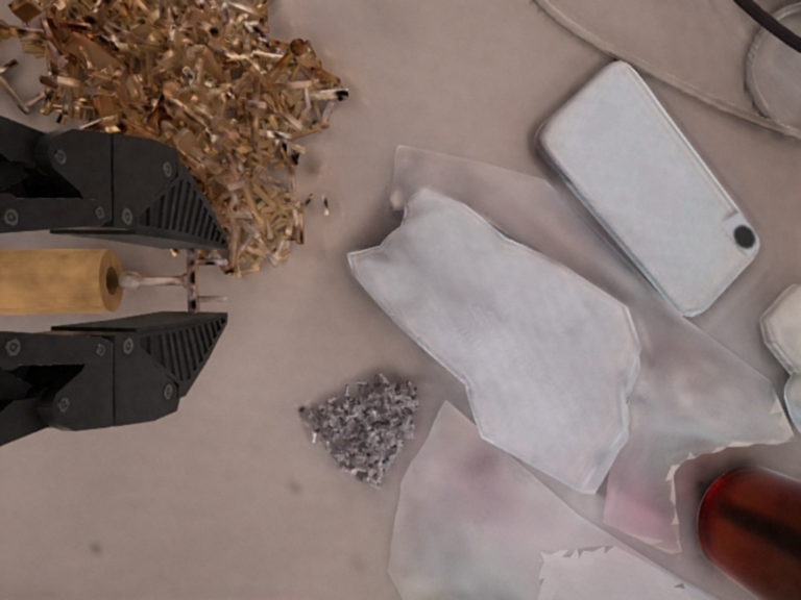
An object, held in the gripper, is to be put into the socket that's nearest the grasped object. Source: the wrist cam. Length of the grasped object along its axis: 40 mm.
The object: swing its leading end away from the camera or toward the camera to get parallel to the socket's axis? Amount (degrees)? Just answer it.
Toward, 1°
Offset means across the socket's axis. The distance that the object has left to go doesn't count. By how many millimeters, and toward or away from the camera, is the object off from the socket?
1.9 mm toward the camera.
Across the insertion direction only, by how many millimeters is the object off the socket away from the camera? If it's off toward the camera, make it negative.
-1.9 mm
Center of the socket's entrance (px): (111, 280)
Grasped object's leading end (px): (120, 281)
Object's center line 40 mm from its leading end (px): (227, 280)
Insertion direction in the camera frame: [-0.98, 0.02, -0.19]
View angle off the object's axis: 70°
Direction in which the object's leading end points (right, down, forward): [-0.99, 0.02, -0.17]
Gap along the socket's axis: 3.9 mm
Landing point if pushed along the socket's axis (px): (110, 281)
